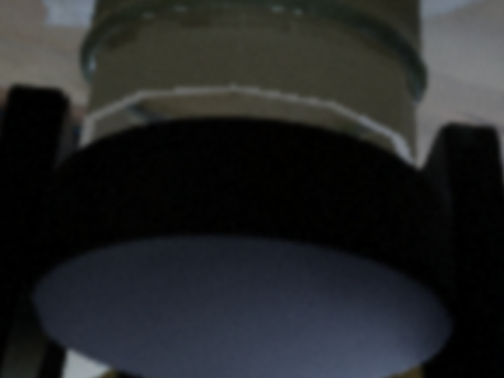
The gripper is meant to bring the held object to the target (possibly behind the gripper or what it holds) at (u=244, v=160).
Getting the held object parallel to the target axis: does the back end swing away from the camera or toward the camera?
away
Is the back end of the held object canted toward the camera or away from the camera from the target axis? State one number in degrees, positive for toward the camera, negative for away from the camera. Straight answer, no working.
8
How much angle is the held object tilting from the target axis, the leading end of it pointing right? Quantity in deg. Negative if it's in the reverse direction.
-1
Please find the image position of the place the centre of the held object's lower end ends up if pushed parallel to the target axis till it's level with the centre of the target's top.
(249, 161)
